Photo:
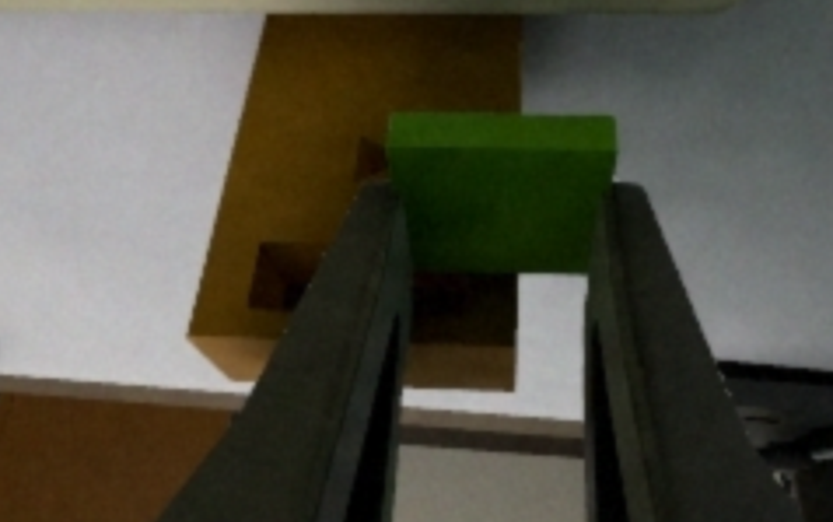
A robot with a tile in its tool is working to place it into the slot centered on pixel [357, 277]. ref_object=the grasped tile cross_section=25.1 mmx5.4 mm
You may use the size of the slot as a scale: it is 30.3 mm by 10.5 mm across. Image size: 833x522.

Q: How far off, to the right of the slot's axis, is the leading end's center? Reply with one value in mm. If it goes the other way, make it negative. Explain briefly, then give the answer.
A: Leading end at (498, 257), slot at (357, 277)
Gap along the axis ≈ 4.0 mm
Pushed straight in, it lands at (499, 270)
Its miss has a component of 139.8 px to the right
Scale that way ≈ 7.12 px/mm
Offset = 139.8 / 7.12 = 19.6 mm
Final answer: 19.6
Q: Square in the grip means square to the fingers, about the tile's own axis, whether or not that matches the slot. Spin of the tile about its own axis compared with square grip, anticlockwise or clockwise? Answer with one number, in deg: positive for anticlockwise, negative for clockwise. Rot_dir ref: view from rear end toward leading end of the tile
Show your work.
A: Across its leading end, its midline runs from (407, 255) to (592, 259)
Square in the fingers, that would run from (407, 254) to (592, 260)
So it's rolled about 1° anticlockwise
Final answer: 1
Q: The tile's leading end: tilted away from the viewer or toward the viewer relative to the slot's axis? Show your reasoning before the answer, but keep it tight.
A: Leading end at (498, 257)
20 mm back along its center line: (501, 160)
If it were straight, that would be at (497, 178)
The difference has a component of 17.7 px away from the viewer
At about 7.48 px/mm, that's 17.7 / 7.48 = 2.4 mm
Its rear end leans asin(2.4 / 20) = 7° that way, so its leading end points toward the viewer
Final answer: toward
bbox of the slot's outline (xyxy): [246, 241, 466, 316]
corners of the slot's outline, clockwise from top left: (260, 241), (466, 247), (463, 316), (246, 309)
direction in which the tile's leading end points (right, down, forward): [0.03, 0.60, 0.80]
